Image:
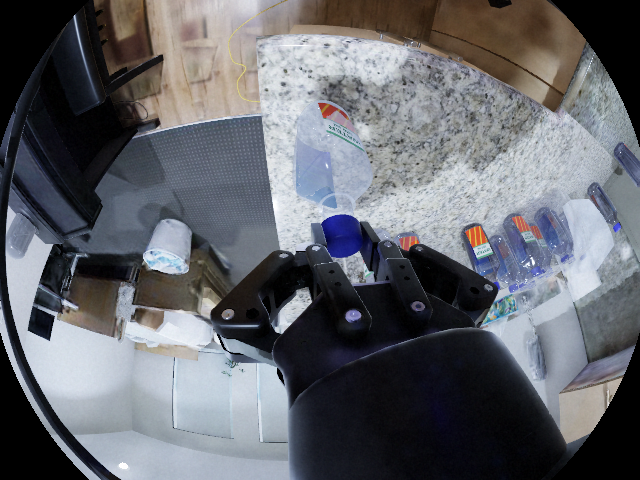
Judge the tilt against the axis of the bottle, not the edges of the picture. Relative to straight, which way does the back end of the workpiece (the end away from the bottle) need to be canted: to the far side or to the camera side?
Far side
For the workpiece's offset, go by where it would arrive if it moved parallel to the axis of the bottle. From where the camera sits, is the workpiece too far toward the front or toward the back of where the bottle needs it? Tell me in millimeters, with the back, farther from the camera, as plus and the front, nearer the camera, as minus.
-2 mm
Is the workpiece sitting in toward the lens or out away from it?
in
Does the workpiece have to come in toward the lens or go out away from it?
out
